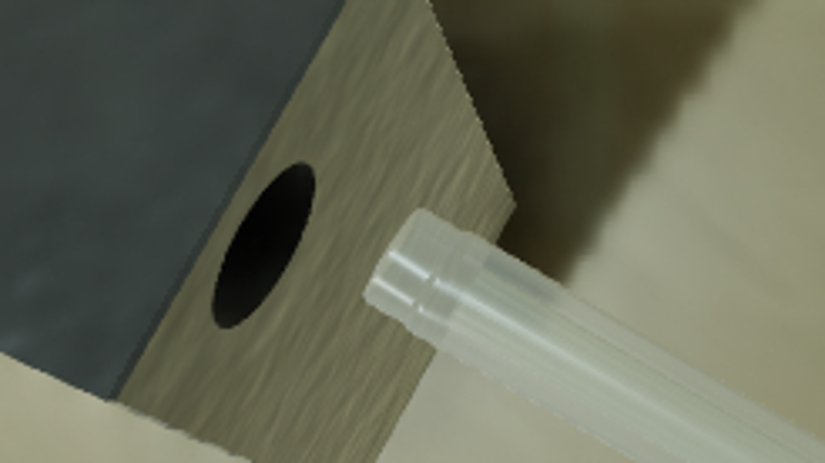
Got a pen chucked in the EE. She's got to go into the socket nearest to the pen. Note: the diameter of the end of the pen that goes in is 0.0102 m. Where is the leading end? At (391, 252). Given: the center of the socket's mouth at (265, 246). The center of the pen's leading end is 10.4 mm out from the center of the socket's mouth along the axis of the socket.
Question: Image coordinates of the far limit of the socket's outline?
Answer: (292, 257)

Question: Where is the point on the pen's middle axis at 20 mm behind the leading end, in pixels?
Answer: (595, 371)

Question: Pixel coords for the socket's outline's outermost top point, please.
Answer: (308, 163)

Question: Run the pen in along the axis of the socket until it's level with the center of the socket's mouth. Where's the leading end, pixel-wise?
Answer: (278, 198)

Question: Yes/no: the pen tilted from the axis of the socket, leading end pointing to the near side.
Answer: Yes

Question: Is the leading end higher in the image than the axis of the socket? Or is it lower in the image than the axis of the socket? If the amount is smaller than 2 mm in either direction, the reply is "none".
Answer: Higher

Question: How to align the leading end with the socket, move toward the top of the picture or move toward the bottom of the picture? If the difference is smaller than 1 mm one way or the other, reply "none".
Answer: Down

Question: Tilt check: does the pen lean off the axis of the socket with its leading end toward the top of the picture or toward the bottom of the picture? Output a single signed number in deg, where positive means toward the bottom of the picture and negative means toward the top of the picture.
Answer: -5

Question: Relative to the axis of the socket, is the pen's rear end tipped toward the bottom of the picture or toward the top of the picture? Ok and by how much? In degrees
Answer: Down, 5°
